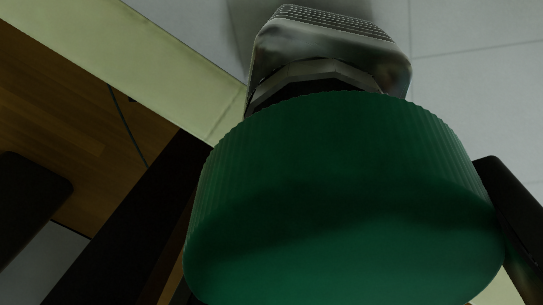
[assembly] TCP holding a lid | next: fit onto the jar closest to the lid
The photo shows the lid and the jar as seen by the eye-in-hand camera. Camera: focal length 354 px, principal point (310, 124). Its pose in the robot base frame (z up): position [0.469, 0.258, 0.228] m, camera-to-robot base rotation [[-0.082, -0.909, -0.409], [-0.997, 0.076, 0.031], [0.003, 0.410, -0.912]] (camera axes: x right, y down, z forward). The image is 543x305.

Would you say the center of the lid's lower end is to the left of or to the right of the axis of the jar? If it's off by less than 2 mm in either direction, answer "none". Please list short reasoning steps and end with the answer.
Leading end at (334, 200), jar at (320, 154)
Gap along the axis ≈ 35.0 mm
Pushed straight on, it lands at (327, 138)
Its miss has a component of 8.6 px to the right
Scale that way ≈ 2.88 px/mm
Offset = 8.6 / 2.88 = 3.0 mm
=> right
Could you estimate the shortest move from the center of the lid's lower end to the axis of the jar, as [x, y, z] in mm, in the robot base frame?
[-6.0, 3.0, 0.0]
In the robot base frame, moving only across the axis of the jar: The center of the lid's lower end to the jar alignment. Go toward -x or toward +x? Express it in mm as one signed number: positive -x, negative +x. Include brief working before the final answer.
Move to the right ≈ -3.0 mm, along [0.00, -1.00, 0.00]
Move further from the camera ≈ 6.0 mm, along [-1.00, 0.00, 0.00]
x: -3.0 × 0.0 + 6.0 × -1.0 = -6.0 mm
=> 6.0
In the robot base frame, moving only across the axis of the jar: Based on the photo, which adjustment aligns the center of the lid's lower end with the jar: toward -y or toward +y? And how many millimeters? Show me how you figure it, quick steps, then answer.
Move to the right ≈ -3.0 mm, along [0.00, -1.00, 0.00]
Move further from the camera ≈ 6.0 mm, along [-1.00, 0.00, 0.00]
y: -3.0 × -1.0 + 6.0 × 0.0 = 3.0 mm
=> 3.0 mm +y
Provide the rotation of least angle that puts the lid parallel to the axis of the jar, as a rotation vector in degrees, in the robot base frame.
[-2, 14, 0]
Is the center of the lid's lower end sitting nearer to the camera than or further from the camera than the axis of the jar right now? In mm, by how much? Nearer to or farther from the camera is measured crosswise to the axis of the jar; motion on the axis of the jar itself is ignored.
6.0 mm nearer
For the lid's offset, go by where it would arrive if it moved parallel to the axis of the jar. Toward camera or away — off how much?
6.0 mm toward the camera.
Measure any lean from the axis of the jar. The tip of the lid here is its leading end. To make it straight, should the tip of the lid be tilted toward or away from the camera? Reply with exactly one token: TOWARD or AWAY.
AWAY
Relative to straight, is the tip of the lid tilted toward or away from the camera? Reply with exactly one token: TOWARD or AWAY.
TOWARD
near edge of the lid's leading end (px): (328, 89)
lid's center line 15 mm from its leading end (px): (341, 253)
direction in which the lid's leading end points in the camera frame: [-0.05, -0.62, 0.78]
